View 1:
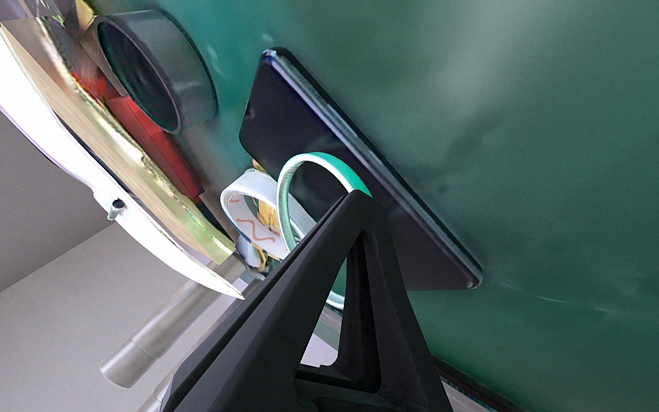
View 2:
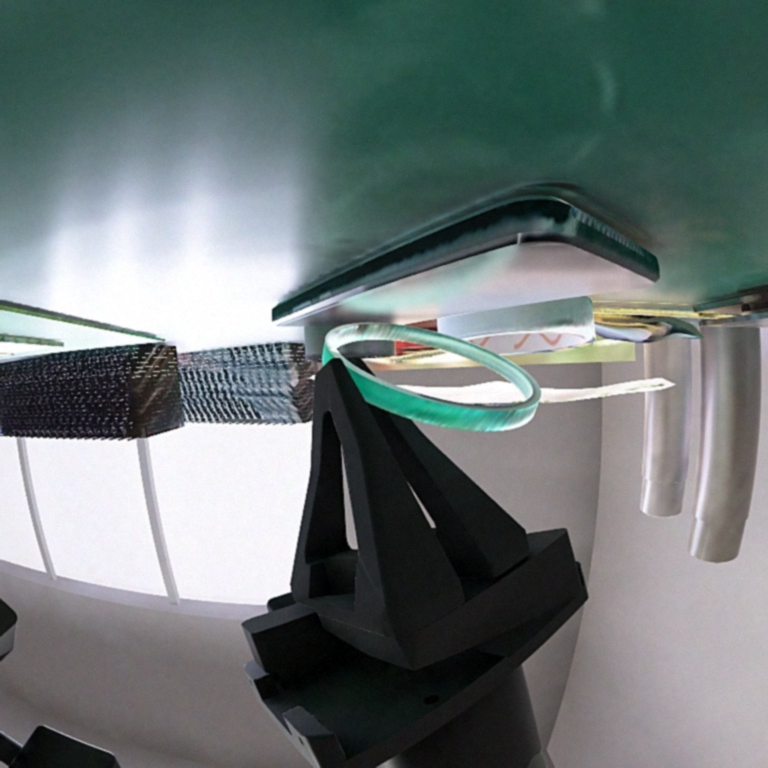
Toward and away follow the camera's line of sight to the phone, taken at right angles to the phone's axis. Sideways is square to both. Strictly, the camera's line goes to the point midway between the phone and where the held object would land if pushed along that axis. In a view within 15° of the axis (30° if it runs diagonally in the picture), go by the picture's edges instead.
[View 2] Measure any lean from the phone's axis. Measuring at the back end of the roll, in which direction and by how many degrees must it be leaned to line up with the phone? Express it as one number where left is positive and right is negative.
-17°
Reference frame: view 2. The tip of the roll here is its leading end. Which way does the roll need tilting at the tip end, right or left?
Left
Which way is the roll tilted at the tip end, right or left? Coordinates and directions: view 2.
Right
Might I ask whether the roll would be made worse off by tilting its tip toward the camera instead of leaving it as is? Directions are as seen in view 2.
Yes
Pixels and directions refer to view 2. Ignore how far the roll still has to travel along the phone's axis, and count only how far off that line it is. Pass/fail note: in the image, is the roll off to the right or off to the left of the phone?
Off to the right
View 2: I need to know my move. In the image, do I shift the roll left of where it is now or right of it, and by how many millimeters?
Left of it, 1.5 mm
